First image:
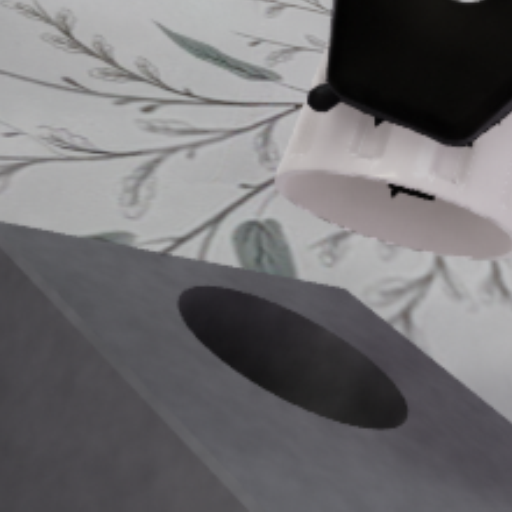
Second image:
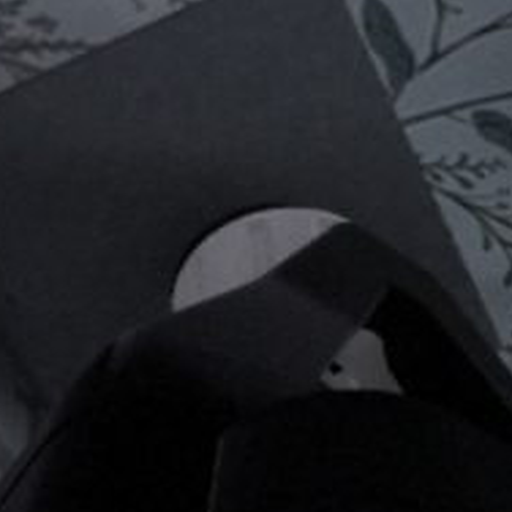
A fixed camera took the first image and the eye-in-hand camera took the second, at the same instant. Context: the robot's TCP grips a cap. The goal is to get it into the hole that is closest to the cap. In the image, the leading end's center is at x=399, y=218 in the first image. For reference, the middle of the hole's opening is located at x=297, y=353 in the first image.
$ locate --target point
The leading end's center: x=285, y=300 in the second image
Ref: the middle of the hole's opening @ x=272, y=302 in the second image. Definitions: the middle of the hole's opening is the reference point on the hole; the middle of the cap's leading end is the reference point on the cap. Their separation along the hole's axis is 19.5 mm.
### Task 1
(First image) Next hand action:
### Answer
Swing the cap's rear end 14 degrees right and 23 degrees to the near side, pivoting on its leading end. Move the cap 1.9 mm left and 4.0 mm to the far side. Then guide it straight in.
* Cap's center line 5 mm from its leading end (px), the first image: x=412, y=177
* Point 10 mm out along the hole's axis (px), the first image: x=344, y=277
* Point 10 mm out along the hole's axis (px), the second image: x=277, y=318
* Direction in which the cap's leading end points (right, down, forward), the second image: [-0.15, -0.52, 0.84]
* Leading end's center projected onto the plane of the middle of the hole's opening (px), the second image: x=274, y=272
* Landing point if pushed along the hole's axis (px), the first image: x=306, y=372
